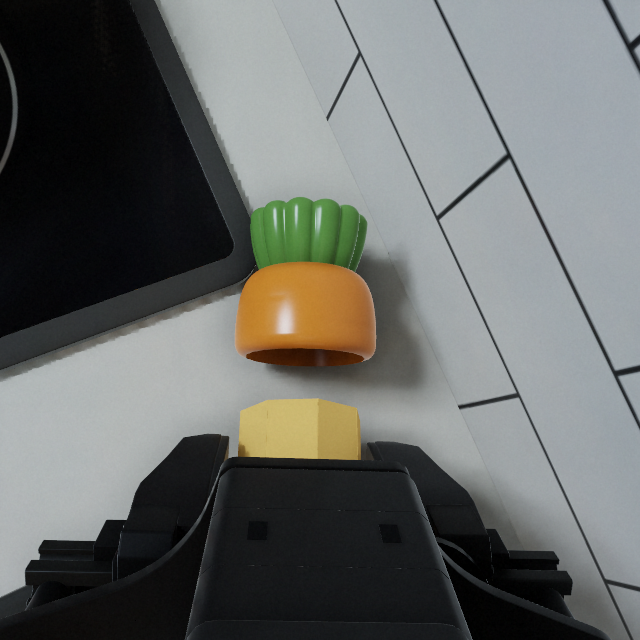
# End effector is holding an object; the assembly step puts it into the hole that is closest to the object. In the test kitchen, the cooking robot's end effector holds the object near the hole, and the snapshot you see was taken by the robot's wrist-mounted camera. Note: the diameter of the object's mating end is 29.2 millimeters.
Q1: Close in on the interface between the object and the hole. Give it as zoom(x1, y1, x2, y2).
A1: zoom(220, 260, 420, 460)
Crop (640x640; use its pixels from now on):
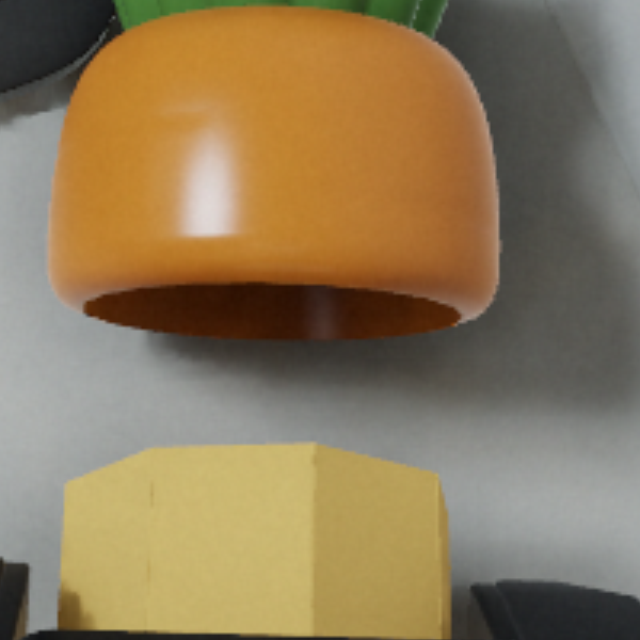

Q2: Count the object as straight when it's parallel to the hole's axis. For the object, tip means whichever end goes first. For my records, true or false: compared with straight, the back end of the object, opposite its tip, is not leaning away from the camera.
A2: True
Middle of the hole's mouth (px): (271, 313)
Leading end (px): (261, 498)
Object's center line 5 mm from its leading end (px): (260, 560)
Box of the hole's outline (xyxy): [82, 281, 462, 339]
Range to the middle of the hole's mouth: 17.7 cm
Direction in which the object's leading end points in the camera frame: [0.01, -0.92, 0.40]
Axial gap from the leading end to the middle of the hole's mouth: 15 mm
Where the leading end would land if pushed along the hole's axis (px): (266, 313)
